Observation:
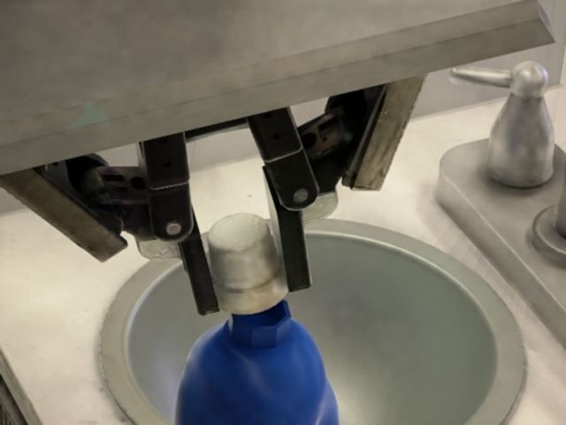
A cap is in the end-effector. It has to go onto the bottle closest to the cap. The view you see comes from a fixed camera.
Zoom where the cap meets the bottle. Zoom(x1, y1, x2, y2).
zoom(190, 230, 330, 370)
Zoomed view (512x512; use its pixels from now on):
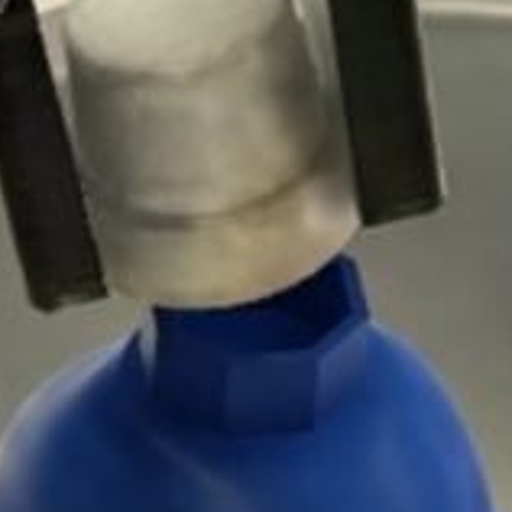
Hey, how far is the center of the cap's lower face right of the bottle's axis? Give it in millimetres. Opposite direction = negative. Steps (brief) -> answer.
Bottom at (221, 217), bottle at (255, 293)
Gap along the axis ≈ 8.1 mm
Pushed straight on, it lands at (218, 292)
Its miss has a component of 37.0 px left
Scale that way ≈ 11.66 px/mm
Offset = 37.0 / 11.66 = 3.2 mm
So: -3.2
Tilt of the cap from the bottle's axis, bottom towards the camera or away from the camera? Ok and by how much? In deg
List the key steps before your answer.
If it were straight, the cap would be seen about 52° from end-on
It's seen about 51° from end-on
Its top leans 52 - 51 = 1° towards the camera, so its bottom points away from the camera
So: 1° away
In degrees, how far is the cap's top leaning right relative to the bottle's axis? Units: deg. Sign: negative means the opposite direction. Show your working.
Bottom at (221, 217)
20 mm back along its center line: (182, 35)
If it were straight, that would be at (229, 29)
The difference has a component of 46.5 px left
At about 11.95 px/mm, that's 46.5 / 11.95 = 3.9 mm
Its top leans asin(3.9 / 20) = 11° that way, so its bottom points right
So: -11
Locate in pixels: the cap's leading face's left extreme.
(78, 233)
